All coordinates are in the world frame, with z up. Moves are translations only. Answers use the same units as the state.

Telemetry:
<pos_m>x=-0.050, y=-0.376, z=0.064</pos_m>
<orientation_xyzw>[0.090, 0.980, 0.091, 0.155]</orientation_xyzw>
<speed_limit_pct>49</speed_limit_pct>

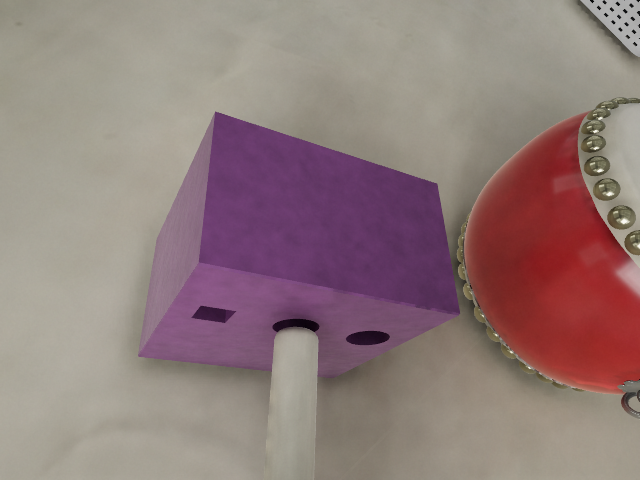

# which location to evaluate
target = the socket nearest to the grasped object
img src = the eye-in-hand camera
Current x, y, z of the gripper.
x=-0.050, y=-0.376, z=0.064
